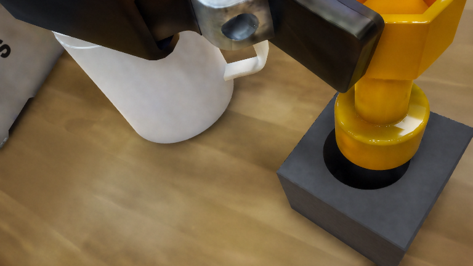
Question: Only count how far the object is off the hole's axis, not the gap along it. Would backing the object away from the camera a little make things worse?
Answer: Yes
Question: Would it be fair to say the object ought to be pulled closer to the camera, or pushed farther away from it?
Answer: pulled
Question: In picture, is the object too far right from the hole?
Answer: Yes
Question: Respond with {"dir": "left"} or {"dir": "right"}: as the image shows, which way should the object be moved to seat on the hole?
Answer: {"dir": "left"}
